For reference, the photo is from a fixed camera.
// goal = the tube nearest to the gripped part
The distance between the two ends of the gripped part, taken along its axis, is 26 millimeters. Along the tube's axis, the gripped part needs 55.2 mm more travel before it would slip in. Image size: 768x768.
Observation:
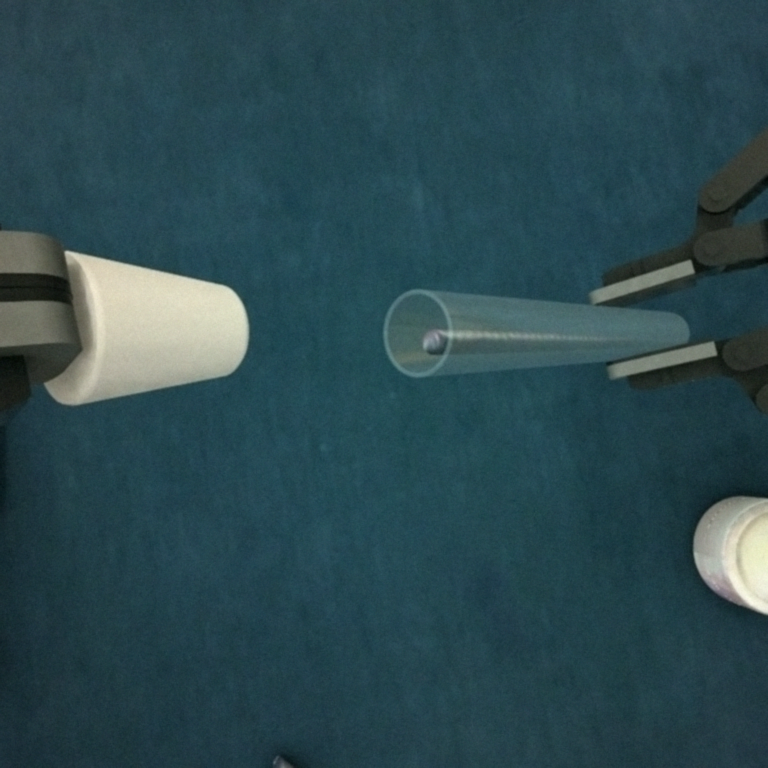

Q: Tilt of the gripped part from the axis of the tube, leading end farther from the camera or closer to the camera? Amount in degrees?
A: 1° farther
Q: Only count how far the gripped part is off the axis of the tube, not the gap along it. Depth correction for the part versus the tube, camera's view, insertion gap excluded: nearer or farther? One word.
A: farther
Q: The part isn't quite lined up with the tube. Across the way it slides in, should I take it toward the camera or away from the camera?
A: away
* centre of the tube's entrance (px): (415, 333)
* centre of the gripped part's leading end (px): (222, 331)
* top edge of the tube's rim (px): (415, 294)
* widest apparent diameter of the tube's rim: 77 px
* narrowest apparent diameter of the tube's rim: 61 px
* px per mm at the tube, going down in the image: 4.2
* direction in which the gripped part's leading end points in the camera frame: [0.64, -0.06, 0.77]
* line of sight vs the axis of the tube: 38°
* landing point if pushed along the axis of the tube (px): (422, 331)
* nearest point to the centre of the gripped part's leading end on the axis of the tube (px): (216, 334)
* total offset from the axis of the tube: 2.1 mm
